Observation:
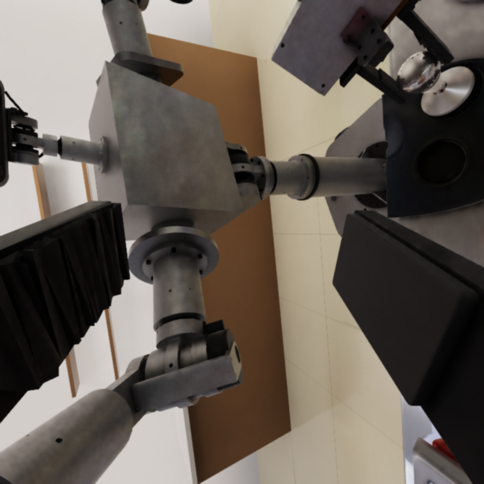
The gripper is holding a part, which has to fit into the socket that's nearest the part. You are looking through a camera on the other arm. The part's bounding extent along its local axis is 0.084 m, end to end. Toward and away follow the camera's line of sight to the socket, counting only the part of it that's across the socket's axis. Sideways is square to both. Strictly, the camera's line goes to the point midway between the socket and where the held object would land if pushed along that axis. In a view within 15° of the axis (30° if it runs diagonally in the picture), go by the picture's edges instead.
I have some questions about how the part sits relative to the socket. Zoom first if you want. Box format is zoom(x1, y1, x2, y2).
zoom(354, 20, 484, 150)
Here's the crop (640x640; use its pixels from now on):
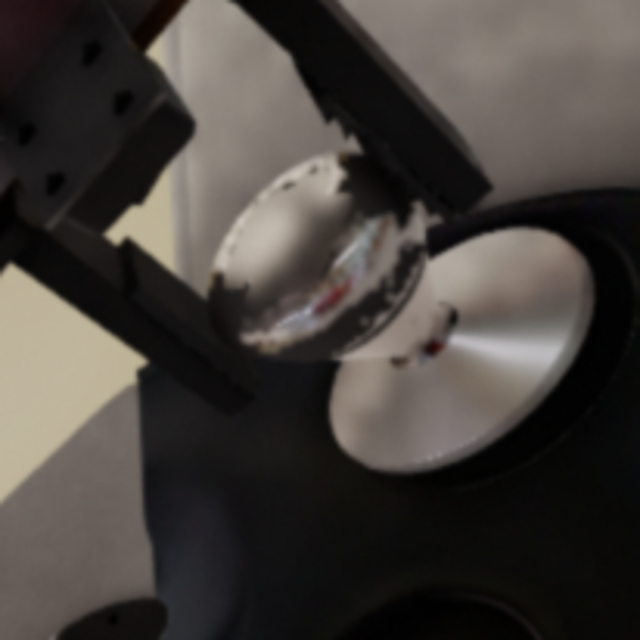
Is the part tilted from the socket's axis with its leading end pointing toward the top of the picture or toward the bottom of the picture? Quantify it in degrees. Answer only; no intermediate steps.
Down, 9°
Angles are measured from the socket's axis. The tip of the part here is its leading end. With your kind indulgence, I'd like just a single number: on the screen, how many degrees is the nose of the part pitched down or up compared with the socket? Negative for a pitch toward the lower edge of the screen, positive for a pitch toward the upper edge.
-9°
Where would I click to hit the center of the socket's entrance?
[476, 361]
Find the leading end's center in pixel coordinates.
[457, 359]
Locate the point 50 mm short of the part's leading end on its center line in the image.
[357, 293]
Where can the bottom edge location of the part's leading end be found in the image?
[376, 470]
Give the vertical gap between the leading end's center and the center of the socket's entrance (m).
0.009 m
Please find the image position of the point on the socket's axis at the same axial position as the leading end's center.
[458, 357]
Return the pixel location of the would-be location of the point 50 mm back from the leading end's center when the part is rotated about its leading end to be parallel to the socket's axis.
[354, 333]
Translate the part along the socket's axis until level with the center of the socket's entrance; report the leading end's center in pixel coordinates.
[474, 363]
